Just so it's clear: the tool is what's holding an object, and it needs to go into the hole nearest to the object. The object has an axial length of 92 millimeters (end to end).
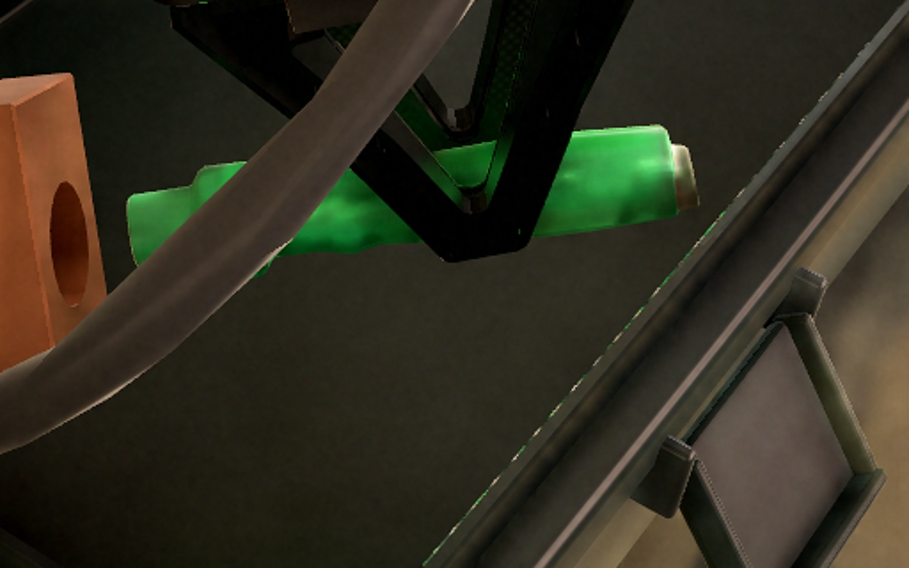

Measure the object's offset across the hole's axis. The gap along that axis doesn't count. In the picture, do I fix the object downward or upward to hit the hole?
Fix it downward in the picture.

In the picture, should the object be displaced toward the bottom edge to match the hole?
Yes

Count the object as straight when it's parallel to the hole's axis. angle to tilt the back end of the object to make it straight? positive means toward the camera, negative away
+10°

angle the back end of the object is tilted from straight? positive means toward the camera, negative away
-10°

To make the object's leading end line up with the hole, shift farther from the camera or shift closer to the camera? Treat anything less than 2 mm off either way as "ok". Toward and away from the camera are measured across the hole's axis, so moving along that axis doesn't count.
ok

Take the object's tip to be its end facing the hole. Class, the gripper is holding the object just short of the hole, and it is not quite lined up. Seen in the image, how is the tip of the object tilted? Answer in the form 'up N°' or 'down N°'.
down 2°

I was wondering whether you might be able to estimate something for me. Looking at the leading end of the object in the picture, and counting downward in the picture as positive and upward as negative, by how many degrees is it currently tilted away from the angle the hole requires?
+2°
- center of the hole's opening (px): [69, 244]
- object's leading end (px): [132, 233]
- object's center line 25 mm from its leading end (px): [285, 213]
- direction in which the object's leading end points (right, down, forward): [-0.99, 0.13, -0.01]
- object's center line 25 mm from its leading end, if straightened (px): [282, 220]
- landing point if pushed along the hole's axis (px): [69, 238]
